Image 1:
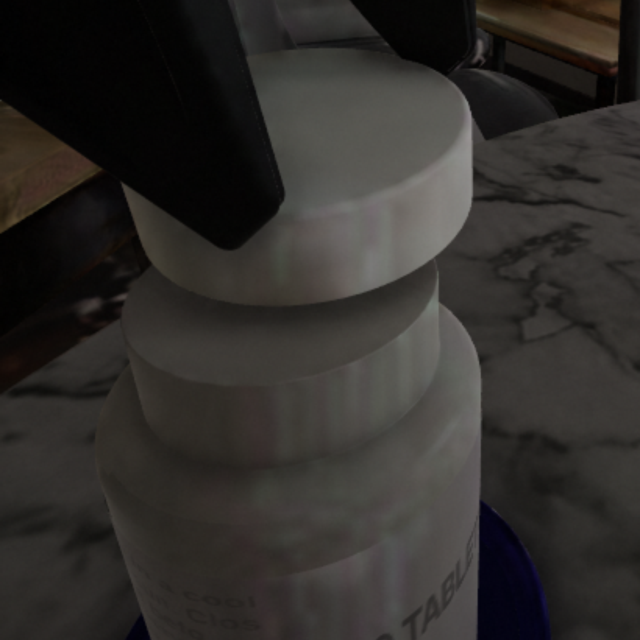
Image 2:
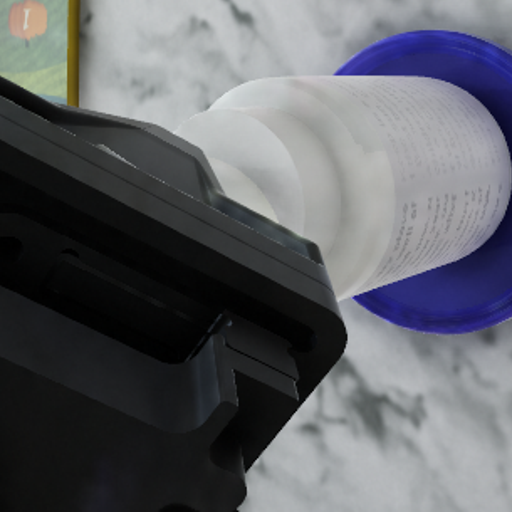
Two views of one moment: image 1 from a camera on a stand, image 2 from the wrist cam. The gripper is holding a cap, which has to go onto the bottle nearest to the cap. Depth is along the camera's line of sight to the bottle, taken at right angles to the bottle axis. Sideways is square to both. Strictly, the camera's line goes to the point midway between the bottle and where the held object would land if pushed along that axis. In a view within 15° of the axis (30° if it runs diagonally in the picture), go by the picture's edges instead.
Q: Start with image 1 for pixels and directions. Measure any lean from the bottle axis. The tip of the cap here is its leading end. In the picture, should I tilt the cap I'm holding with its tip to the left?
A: Yes

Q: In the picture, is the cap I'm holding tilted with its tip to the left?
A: No

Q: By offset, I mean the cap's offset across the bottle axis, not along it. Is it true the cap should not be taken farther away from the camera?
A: Yes

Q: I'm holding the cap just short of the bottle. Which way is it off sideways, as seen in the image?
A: Right.

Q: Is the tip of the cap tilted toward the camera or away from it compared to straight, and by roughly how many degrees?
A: Away from the camera, 6°
